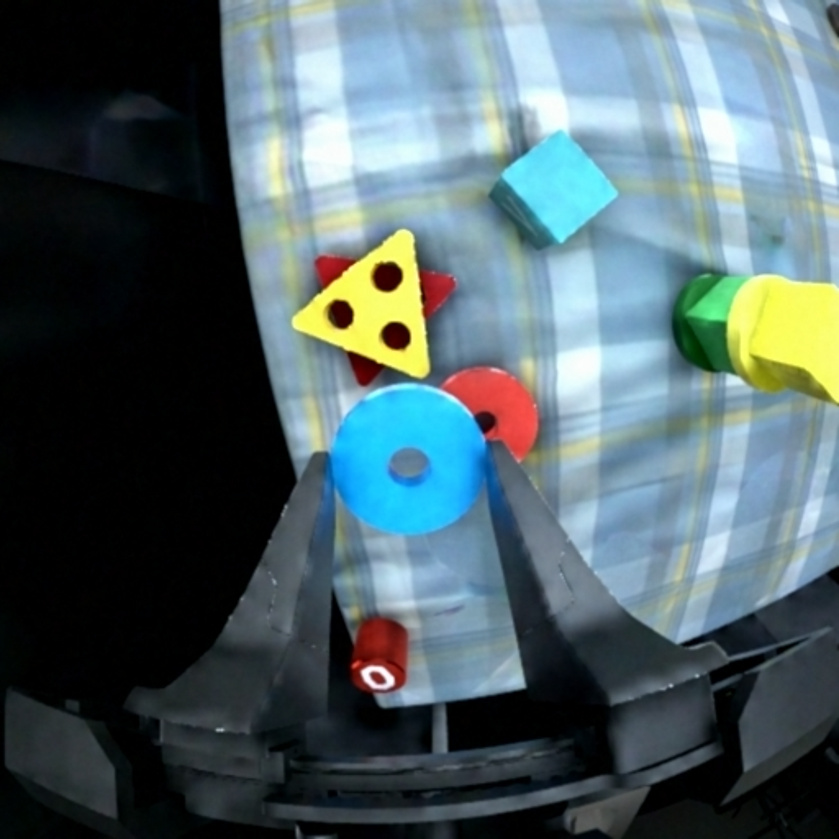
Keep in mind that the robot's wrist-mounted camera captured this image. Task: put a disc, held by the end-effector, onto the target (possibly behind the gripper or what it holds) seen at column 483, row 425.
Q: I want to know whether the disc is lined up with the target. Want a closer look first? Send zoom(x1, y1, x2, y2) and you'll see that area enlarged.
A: zoom(210, 200, 670, 660)
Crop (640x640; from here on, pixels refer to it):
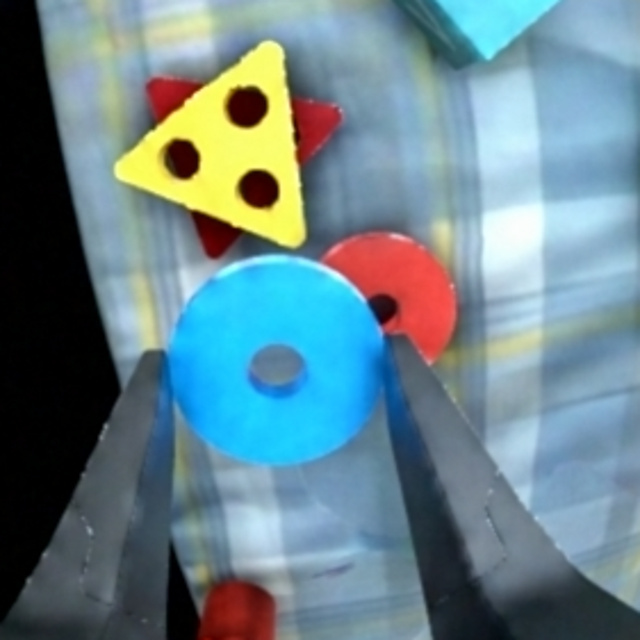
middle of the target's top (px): x=380, y=313
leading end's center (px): x=276, y=357
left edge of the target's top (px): x=303, y=327
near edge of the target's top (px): x=368, y=237
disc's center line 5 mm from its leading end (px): x=277, y=366
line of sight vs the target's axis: 19°
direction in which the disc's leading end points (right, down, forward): [-0.05, -0.28, 0.96]
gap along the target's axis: 42.6 mm
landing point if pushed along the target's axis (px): x=282, y=302
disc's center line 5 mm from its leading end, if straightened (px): x=275, y=366
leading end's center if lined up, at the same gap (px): x=406, y=371
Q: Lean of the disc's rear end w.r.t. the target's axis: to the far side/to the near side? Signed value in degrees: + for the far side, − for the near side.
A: 1
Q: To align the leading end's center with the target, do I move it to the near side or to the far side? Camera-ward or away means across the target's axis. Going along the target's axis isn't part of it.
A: far side
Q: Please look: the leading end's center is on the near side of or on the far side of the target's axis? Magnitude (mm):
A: near side, 8.5 mm
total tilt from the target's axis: 4°
